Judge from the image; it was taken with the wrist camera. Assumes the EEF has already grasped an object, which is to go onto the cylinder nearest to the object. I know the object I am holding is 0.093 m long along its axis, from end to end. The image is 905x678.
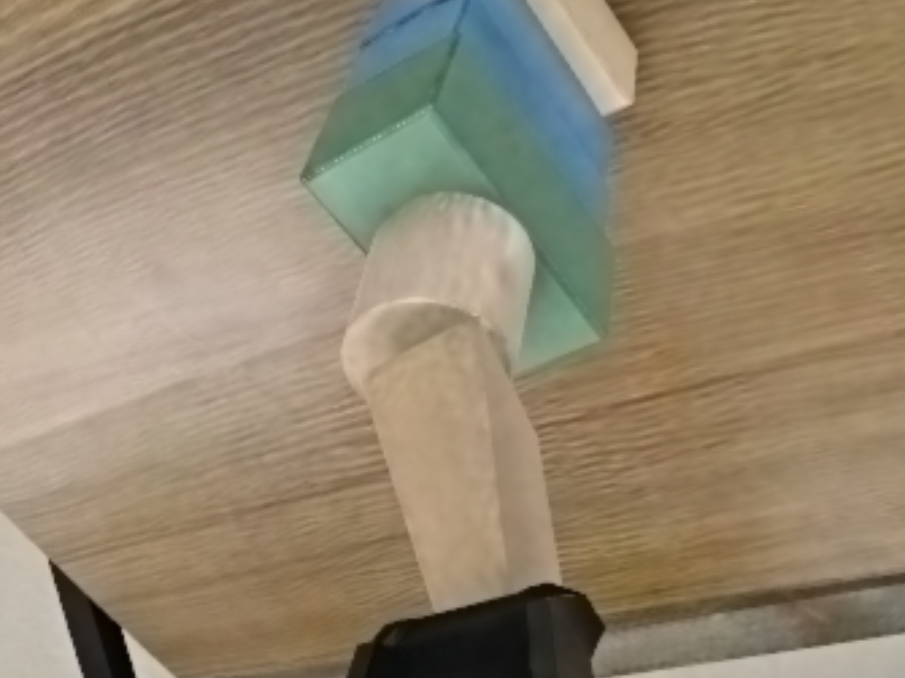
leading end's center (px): (455, 400)
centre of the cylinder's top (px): (426, 367)
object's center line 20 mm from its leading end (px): (475, 478)
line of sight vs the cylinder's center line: 44 deg
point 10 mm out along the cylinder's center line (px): (416, 409)
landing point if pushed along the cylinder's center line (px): (462, 370)

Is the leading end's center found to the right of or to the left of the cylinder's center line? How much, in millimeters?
right, 5.8 mm

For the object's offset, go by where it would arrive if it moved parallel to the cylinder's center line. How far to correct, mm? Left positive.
5.8 mm

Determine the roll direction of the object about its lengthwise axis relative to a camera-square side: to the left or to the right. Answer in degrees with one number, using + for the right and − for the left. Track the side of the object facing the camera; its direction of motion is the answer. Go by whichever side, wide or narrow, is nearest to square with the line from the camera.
-12

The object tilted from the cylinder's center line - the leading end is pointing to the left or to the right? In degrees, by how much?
left, 15 deg

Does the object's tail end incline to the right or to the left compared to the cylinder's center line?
right

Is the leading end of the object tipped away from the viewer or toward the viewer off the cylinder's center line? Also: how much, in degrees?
away, 11 deg

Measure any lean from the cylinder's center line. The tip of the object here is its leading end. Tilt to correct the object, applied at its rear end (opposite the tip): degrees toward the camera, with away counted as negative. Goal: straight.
-11°
